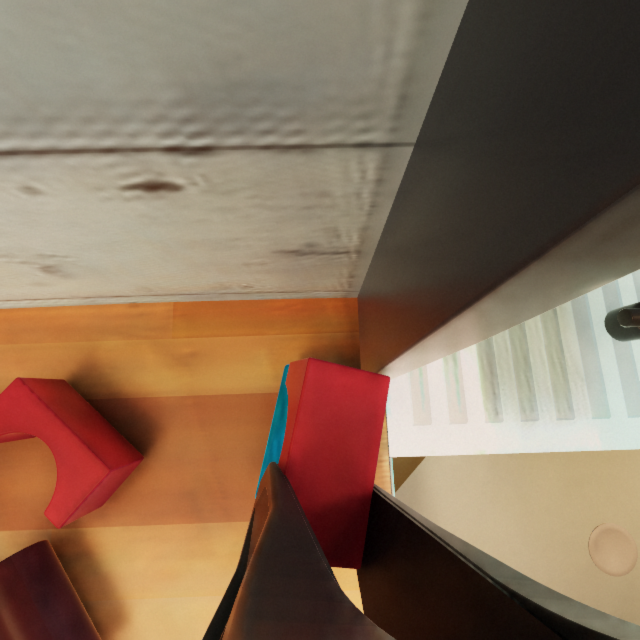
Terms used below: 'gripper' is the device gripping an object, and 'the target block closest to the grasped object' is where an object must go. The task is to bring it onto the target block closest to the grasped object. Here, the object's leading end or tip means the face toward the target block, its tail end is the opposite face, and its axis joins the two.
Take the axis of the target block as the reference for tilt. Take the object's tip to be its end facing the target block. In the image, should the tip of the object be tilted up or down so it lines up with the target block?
down
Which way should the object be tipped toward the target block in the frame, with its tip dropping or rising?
dropping
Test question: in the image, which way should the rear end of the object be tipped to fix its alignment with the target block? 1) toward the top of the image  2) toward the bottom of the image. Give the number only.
1
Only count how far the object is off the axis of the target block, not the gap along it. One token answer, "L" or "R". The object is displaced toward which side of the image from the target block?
R
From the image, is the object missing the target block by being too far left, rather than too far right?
No
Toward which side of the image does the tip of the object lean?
Left
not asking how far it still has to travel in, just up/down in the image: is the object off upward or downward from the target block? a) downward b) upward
a
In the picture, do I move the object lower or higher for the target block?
Move it higher in the picture.
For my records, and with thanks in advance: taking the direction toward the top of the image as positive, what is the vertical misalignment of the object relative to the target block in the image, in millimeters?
-1.8 mm
